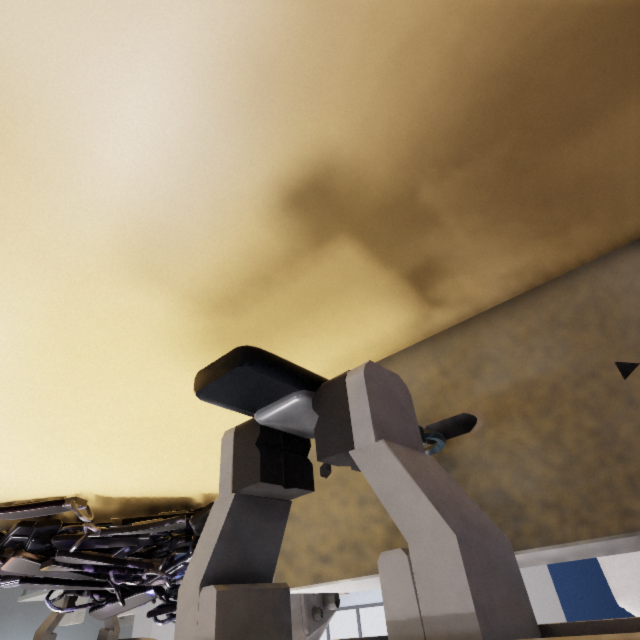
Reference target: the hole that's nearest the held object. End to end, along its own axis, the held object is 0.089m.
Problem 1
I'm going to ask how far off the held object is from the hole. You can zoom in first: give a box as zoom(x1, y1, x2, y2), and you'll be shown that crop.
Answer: zoom(380, 370, 520, 510)
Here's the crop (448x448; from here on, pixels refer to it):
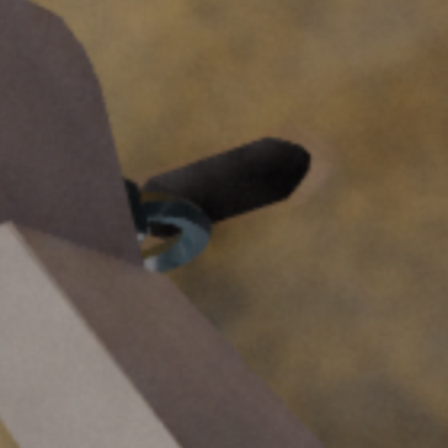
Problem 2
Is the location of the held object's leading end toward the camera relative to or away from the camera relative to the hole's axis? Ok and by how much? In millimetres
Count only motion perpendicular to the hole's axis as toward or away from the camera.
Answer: 1 mm away
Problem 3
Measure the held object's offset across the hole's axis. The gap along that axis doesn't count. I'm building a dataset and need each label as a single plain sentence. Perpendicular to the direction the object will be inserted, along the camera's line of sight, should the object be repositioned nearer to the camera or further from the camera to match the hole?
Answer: It should be repositioned nearer to the camera.
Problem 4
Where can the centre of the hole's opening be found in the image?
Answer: (215,188)
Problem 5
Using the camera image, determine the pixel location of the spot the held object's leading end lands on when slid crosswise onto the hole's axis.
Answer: (205,183)
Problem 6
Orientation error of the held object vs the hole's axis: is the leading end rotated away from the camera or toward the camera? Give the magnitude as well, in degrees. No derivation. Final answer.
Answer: 1 degree away
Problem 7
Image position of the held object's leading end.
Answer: (160,263)
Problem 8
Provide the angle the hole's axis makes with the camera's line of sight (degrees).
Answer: 29
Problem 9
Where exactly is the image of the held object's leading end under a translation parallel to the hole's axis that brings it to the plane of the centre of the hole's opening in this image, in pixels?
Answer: (170,268)
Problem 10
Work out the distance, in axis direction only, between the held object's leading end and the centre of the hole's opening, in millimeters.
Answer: 2
